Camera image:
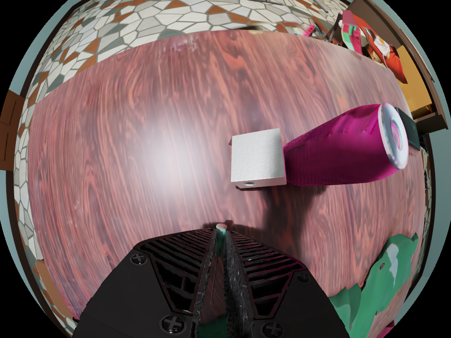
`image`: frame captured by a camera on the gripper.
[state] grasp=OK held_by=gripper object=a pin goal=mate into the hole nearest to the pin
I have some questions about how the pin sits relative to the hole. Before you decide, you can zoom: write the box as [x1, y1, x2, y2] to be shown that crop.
[160, 150, 300, 290]
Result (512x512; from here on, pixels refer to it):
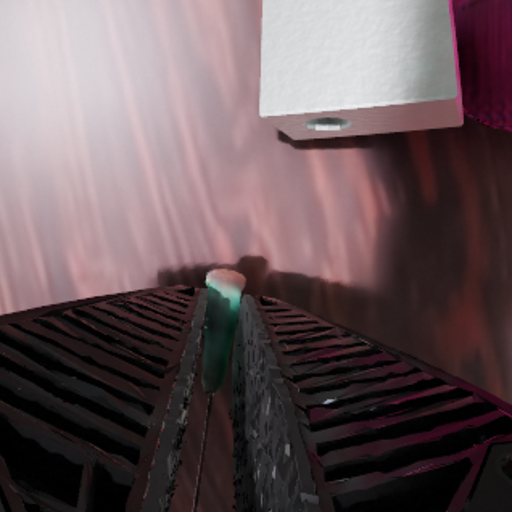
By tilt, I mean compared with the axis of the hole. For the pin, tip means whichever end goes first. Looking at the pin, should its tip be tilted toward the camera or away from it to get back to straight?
toward
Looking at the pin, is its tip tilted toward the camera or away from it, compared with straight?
away
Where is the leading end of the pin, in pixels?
x=225, y=278
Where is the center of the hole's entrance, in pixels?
x=327, y=124
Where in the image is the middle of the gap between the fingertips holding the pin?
x=220, y=315
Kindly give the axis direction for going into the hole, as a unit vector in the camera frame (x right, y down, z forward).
[0.04, -0.94, 0.35]
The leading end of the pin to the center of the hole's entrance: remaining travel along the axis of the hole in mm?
28.2 mm
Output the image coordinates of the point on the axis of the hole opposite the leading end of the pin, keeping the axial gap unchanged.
x=326, y=280
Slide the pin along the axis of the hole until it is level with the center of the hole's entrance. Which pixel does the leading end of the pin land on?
x=232, y=121
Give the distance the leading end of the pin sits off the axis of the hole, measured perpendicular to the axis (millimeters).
17.4
